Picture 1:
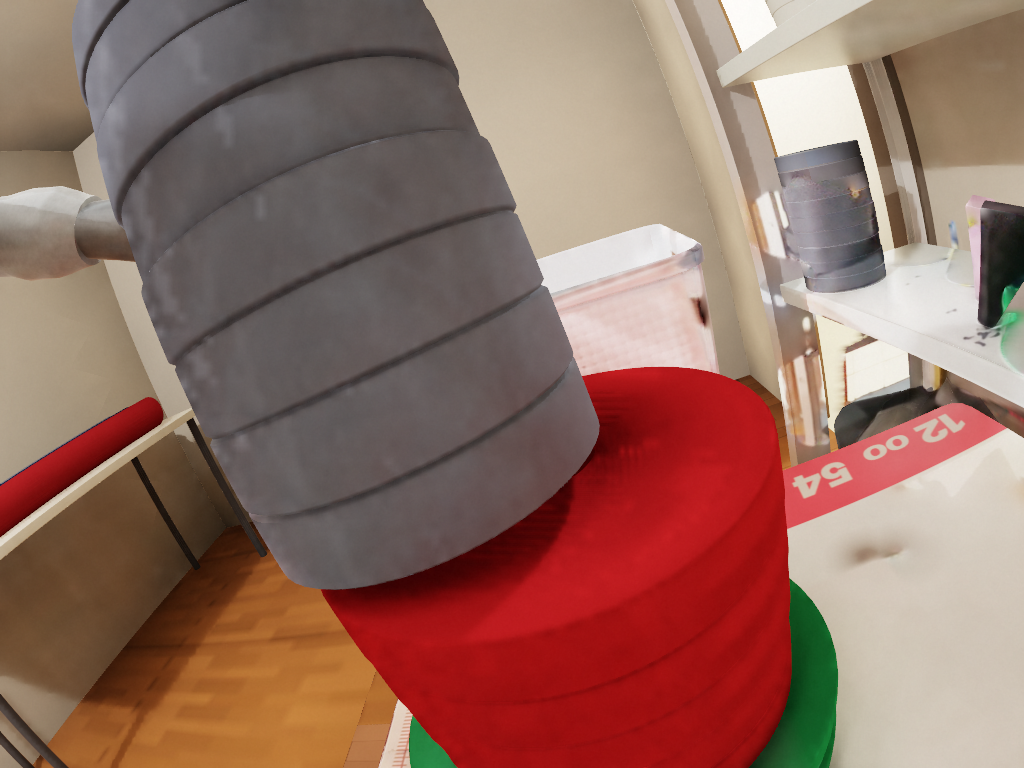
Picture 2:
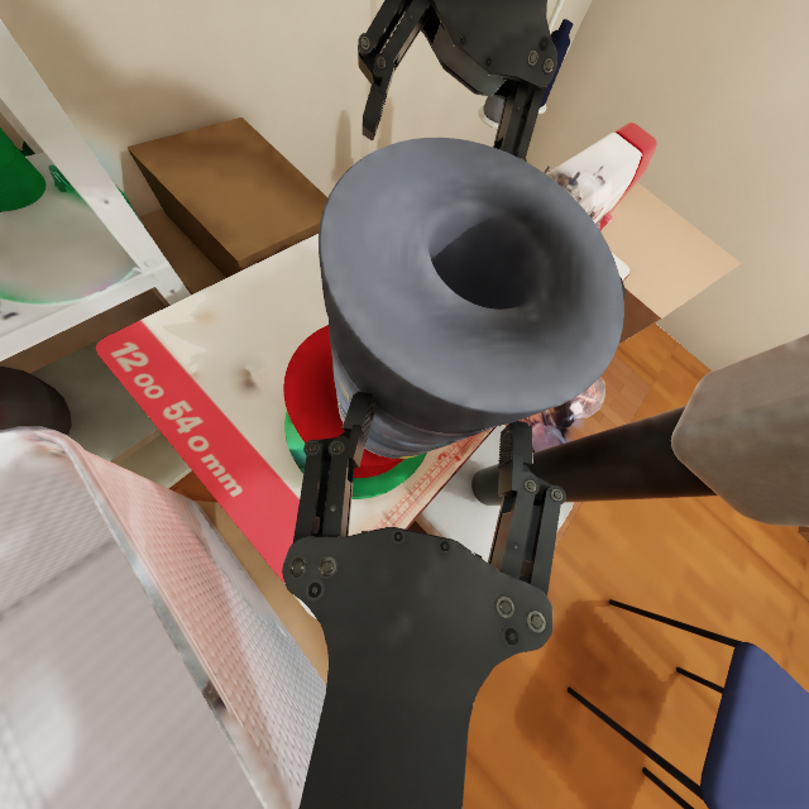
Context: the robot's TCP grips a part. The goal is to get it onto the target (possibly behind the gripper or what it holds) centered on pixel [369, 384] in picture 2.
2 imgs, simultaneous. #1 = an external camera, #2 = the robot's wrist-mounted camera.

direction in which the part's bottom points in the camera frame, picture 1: [0.38, 0.90, 0.21]
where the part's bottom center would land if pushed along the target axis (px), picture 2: (396, 401)
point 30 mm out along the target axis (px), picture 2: (371, 372)
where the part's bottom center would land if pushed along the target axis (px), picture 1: (442, 499)
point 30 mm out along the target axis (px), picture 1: (503, 388)
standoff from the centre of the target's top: 6.9 mm
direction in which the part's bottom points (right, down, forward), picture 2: [-0.20, 0.27, 0.94]
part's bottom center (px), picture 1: (435, 483)
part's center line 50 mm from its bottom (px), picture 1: (373, 355)
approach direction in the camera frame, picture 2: [-0.20, 0.34, 0.92]
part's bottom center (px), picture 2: (397, 399)
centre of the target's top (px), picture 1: (531, 463)
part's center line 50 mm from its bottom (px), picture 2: (407, 383)
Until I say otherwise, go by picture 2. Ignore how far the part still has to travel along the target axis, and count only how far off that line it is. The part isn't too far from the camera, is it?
No, it isn't.
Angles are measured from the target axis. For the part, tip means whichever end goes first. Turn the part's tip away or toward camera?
toward
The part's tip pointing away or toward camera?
away
